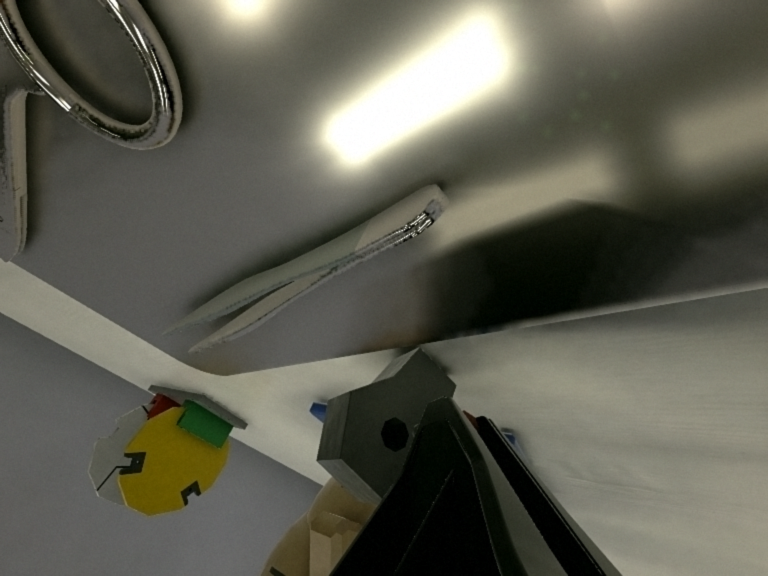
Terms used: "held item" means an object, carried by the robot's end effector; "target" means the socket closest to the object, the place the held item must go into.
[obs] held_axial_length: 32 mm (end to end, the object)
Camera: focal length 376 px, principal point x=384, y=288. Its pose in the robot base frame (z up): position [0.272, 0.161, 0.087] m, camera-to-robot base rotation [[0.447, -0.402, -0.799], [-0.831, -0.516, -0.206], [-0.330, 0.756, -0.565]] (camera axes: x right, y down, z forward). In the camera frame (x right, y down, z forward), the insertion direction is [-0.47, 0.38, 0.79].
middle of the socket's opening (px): x=395, y=434
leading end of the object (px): x=413, y=432
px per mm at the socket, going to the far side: 2.1
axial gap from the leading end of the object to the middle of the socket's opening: 8.9 mm
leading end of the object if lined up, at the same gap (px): x=406, y=432
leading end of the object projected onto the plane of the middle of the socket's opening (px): x=402, y=434

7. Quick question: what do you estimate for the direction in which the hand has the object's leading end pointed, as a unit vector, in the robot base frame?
[-1.00, 0.07, -0.04]

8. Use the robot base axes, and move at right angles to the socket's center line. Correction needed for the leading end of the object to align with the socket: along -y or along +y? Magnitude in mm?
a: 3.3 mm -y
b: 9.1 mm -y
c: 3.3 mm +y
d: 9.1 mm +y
c

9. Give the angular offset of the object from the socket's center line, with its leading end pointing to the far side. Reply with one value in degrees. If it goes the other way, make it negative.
0

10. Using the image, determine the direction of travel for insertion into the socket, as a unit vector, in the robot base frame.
[-1.00, 0.03, 0.00]

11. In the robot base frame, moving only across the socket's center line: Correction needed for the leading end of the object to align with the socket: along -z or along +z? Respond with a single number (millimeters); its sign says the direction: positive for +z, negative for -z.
1.4

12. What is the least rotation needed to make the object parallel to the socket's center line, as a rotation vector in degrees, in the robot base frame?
[0, 2, 2]

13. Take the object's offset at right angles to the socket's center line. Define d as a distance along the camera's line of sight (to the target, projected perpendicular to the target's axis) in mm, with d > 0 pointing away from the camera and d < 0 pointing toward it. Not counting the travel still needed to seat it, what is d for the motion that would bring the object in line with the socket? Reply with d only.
-3.6

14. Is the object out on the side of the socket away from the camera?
Yes
